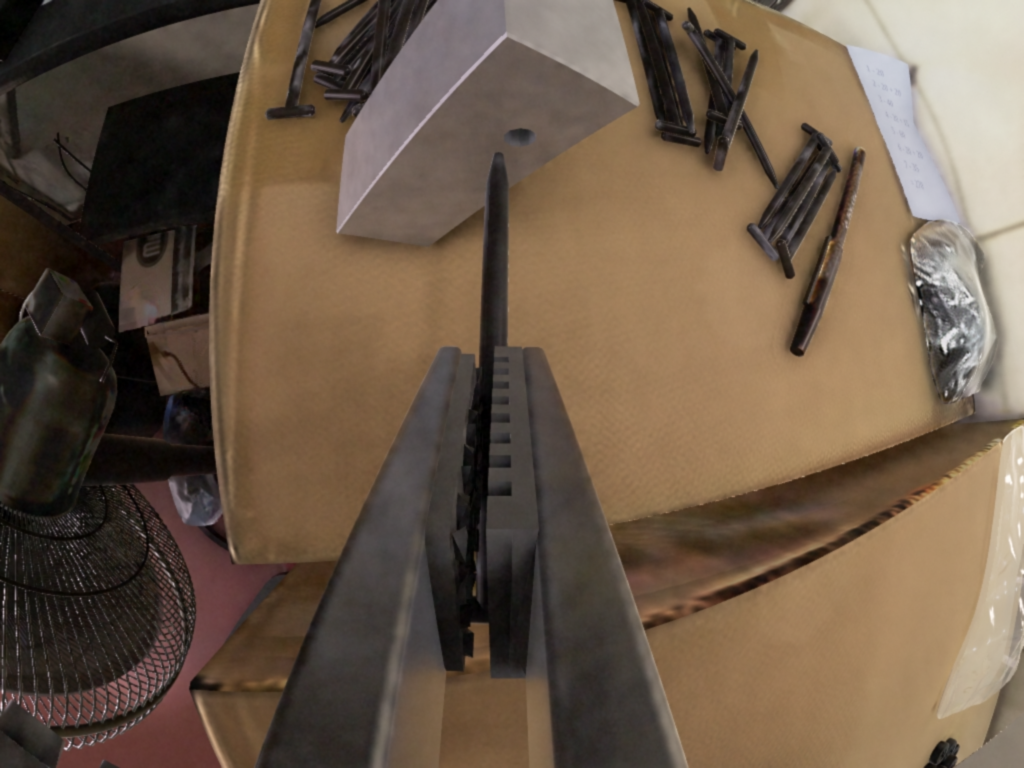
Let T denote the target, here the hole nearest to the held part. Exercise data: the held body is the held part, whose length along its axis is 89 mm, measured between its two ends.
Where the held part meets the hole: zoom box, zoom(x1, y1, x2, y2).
zoom(380, 120, 560, 300)
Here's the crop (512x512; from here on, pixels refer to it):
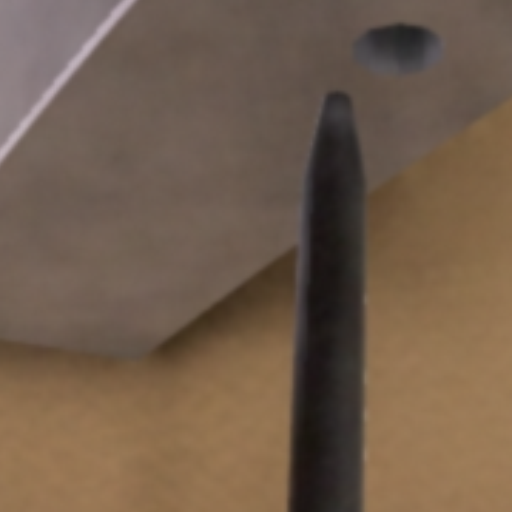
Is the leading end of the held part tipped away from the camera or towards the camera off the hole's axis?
Away
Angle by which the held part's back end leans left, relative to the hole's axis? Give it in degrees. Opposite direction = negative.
3
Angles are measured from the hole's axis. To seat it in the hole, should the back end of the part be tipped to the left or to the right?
right
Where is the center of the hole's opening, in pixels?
x=398, y=50
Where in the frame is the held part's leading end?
x=337, y=94
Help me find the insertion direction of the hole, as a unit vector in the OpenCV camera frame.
[-0.05, -1.00, 0.08]
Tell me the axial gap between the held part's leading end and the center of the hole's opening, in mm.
4 mm
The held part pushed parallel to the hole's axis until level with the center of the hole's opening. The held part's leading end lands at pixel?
x=335, y=54
